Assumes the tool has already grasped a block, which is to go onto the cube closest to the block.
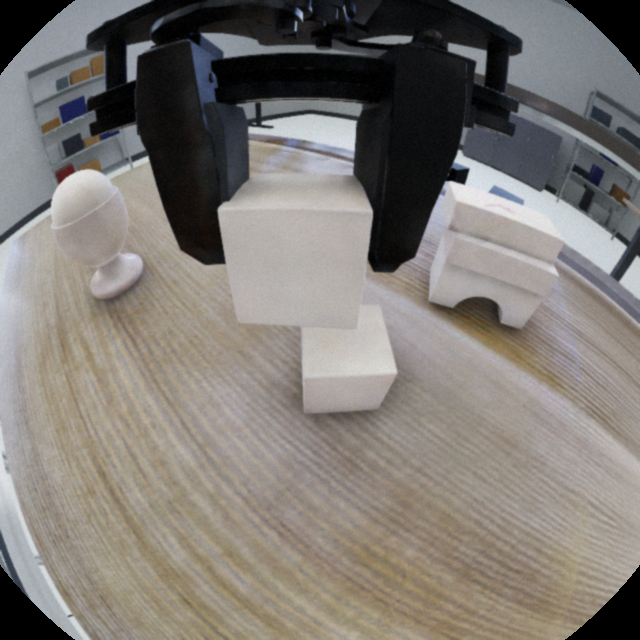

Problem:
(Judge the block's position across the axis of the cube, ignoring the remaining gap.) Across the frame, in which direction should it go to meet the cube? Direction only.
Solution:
right
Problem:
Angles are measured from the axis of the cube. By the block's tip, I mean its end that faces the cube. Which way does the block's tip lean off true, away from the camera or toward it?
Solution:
Toward
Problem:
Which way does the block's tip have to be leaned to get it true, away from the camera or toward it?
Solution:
Away
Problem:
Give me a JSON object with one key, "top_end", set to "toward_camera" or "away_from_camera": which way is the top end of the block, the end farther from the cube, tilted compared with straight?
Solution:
{"top_end": "away_from_camera"}
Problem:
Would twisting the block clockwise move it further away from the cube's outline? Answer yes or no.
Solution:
Yes
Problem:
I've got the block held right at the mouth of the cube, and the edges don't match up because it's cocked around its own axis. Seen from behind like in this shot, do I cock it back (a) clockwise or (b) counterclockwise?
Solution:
b
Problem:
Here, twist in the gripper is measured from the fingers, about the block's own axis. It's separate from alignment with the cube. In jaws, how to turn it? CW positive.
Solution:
-5°
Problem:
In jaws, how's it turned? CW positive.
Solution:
+5°
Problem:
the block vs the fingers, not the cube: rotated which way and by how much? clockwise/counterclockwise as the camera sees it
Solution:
clockwise, 5°
